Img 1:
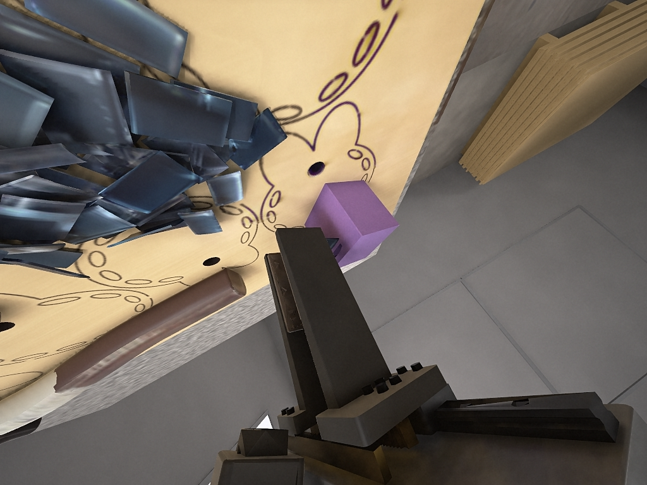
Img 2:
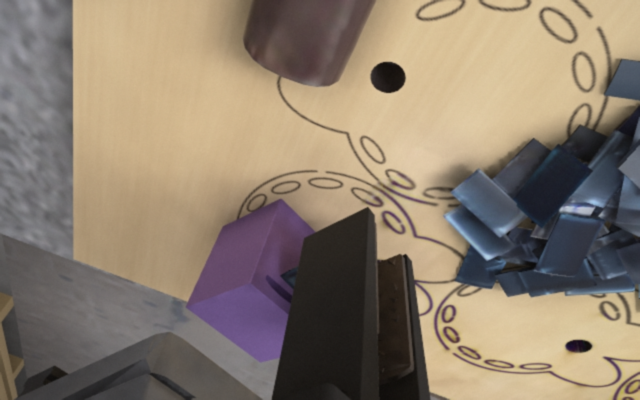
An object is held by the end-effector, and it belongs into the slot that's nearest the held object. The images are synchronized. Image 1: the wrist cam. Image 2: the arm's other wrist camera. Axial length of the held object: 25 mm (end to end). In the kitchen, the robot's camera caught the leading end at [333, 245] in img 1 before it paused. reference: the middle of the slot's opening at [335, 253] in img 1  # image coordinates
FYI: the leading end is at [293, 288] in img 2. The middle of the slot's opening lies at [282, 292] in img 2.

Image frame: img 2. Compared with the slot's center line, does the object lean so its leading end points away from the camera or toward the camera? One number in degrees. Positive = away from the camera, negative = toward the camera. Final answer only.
-12
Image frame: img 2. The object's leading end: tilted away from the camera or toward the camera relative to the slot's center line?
toward
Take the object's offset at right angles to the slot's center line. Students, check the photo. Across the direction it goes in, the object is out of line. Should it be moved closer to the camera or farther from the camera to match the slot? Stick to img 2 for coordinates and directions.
Closer
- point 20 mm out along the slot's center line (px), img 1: [310, 261]
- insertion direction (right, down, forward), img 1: [0.79, -0.22, 0.57]
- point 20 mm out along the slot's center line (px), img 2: [325, 277]
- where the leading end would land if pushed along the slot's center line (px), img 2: [291, 289]
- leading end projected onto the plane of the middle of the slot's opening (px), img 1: [335, 245]
